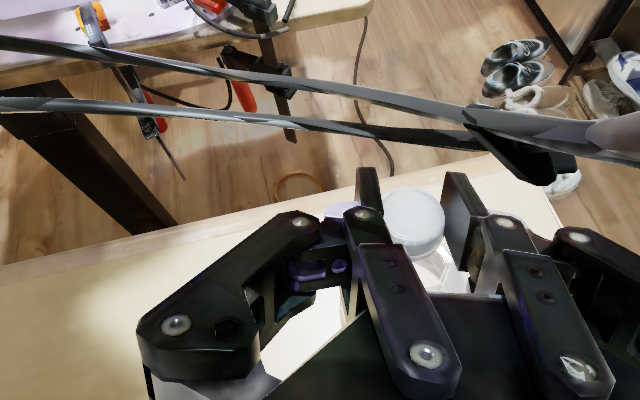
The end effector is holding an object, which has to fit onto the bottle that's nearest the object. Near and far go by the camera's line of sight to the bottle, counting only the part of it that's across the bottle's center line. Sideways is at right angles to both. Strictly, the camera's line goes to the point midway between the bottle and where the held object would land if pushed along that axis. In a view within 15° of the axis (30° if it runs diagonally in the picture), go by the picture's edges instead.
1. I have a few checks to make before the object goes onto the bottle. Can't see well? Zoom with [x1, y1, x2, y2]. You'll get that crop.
[300, 130, 480, 310]
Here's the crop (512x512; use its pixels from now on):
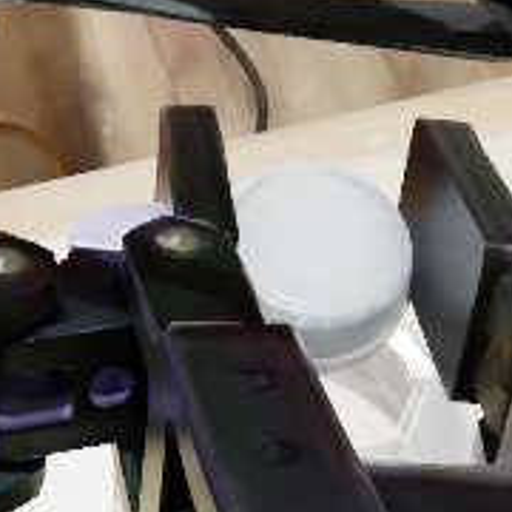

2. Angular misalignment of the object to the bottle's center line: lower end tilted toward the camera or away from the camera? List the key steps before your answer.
Lower end at (298, 280)
10 mm back along its center line: (311, 242)
If it were straight, that would be at (307, 250)
The difference has a component of 9.0 px away from the camera
At about 6.79 px/mm, that's 9.0 / 6.79 = 1.3 mm
Its back end leans asin(1.3 / 10) = 7° that way, so its lower end points toward the camera
=> Toward

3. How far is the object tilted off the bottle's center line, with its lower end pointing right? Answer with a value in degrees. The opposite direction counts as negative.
-1

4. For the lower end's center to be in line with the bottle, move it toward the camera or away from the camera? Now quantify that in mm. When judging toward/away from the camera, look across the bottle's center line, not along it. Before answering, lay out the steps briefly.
Lower end at (298, 280), bottle at (337, 376)
Gap along the axis ≈ 4.2 mm
Pushed straight on, it lands at (295, 292)
Its miss has a component of 65.2 px away from the camera
Scale that way ≈ 6.61 px/mm
Offset = 65.2 / 6.61 = 9.9 mm
=> Toward, 9.9 mm

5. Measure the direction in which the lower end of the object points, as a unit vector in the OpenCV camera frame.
[-0.01, 0.56, 0.83]

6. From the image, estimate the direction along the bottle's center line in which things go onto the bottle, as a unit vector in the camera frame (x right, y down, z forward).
[0.07, 0.46, 0.89]
